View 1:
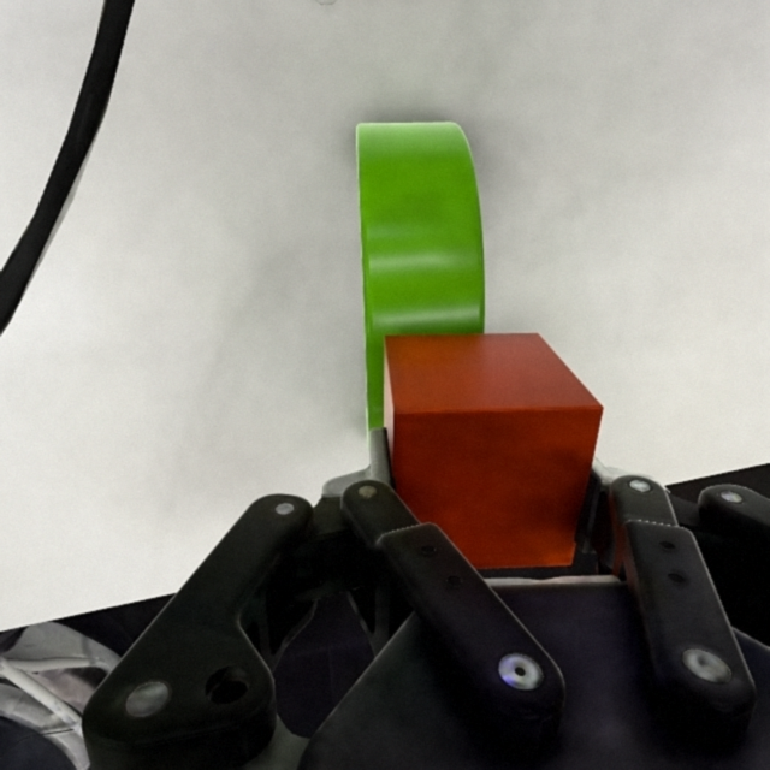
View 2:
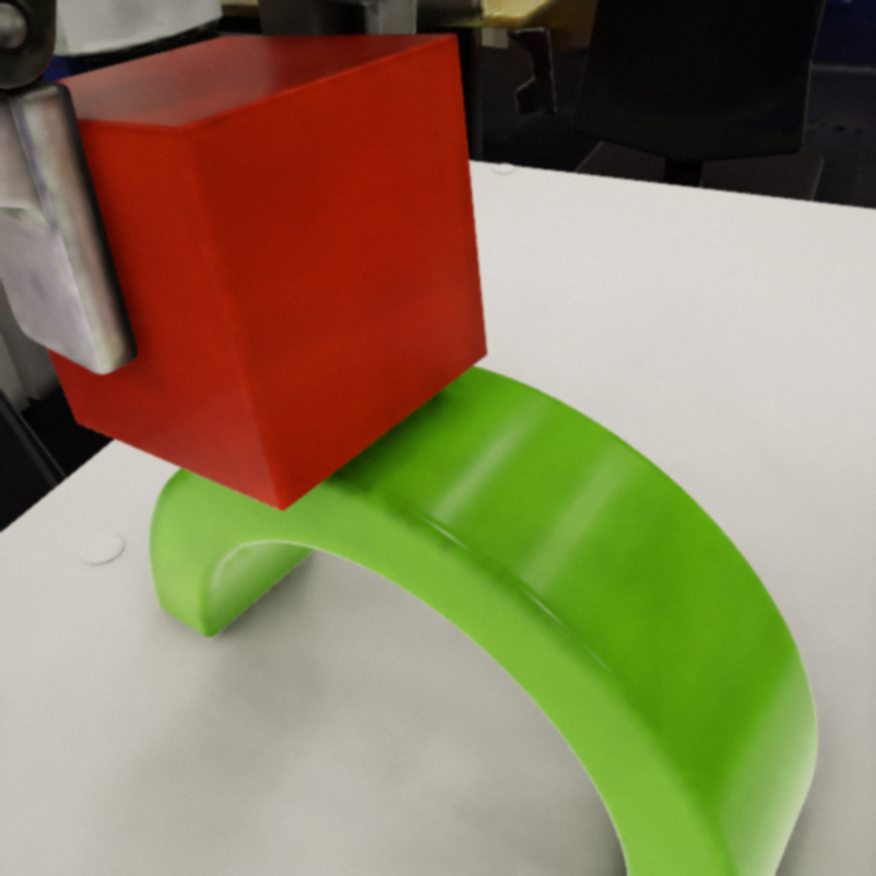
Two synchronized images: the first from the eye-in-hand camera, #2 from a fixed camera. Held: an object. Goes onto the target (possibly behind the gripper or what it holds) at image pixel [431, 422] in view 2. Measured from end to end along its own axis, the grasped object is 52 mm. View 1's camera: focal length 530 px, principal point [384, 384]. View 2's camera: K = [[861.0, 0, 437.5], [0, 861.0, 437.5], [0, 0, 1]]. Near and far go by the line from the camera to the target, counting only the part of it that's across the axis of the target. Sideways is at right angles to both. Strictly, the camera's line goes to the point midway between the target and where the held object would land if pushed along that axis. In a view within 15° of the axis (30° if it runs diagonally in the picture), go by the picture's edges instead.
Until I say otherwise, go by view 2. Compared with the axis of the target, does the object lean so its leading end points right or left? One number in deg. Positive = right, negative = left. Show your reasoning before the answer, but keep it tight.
Leading end at [285, 388]
50 mm back along its center line: [212, 80]
If it were straight, that would be at [233, 84]
The difference has a component of 23.3 px left
At about 7.32 px/mm, that's 23.3 / 7.32 = 3.2 mm
Its tail end leans asin(3.2 / 50) = 4° that way, so its leading end points right
Answer: +4
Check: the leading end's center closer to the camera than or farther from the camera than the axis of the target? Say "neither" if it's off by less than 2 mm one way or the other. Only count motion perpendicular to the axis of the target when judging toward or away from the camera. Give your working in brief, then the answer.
View 2: leading end at [285, 388], target at [431, 422]
View 1: leading end at [456, 402], target at [425, 335]
Let g be the gap along the axis, d the offset away from view 2's camera, and s the offset to the right in view 2
s ≈ -23.8 mm
In view 2 it looks 7.0 mm out along the axis: 0.81 g + 0.58 d + 0.06 s = 7.0
In view 1 it looks -0.8 mm across the axis (right is positive): -0.95 d - 0.3 s = -0.8
Solving: g = 4.4 mm, d = 8.4 mm
Answer: Farther
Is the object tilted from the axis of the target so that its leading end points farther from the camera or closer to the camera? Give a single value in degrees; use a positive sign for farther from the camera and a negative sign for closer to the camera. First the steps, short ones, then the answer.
If it were straight, the object would be seen about 57° from end-on
It's seen about 62° from end-on
Its tail end leans 62 - 57 = 5° farther from the camera, so its leading end points closer to the camera
Answer: -5
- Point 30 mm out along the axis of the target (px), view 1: [439, 361]
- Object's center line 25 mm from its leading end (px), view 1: [470, 440]
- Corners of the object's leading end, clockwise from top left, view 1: [383, 334], [538, 332], [521, 462], [383, 465]
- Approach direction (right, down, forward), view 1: [-0.05, -0.34, 0.94]
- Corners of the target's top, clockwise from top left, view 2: [296, 460], [440, 349], [553, 387], [418, 516]
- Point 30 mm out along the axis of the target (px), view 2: [422, 258]
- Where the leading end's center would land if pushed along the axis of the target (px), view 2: [289, 409]
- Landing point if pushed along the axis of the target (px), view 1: [454, 397]
